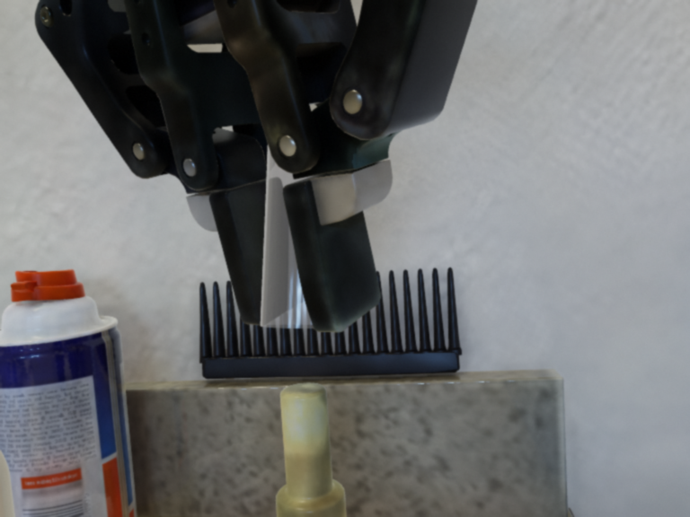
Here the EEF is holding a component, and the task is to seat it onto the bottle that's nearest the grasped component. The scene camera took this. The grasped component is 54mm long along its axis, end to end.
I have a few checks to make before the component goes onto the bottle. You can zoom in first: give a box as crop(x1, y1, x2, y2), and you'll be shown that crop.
crop(210, 250, 370, 410)
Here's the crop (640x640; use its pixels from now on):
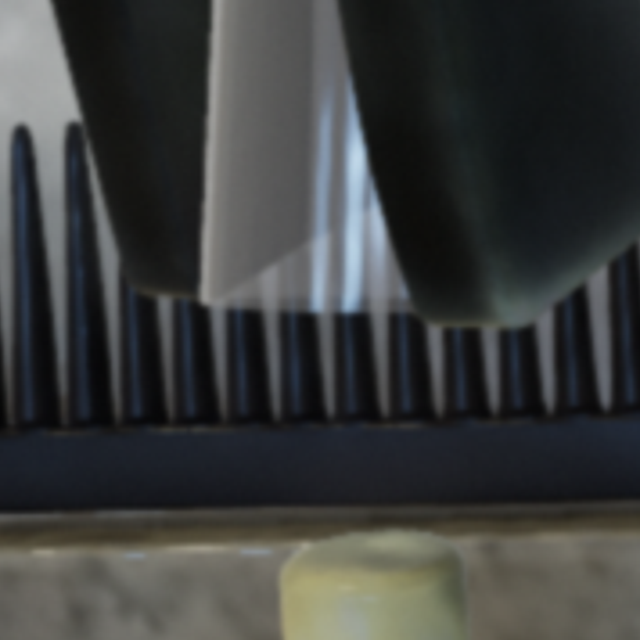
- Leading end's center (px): (364, 304)
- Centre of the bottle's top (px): (371, 553)
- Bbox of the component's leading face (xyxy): [200, 297, 527, 313]
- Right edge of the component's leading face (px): (526, 305)
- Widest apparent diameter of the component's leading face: 326 px
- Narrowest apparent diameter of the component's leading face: 16 px
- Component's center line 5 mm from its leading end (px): (365, 228)
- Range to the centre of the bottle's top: 14.5 cm
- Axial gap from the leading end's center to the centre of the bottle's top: 15.9 mm
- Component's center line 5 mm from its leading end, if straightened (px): (359, 229)
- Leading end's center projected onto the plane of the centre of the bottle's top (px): (381, 541)
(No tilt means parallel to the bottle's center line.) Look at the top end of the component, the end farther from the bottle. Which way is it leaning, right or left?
Right
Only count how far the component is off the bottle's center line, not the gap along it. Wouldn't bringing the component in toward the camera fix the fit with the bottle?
Yes
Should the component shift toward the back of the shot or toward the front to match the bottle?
Toward the front
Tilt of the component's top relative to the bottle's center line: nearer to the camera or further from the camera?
Further
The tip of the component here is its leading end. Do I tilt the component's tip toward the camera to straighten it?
No.
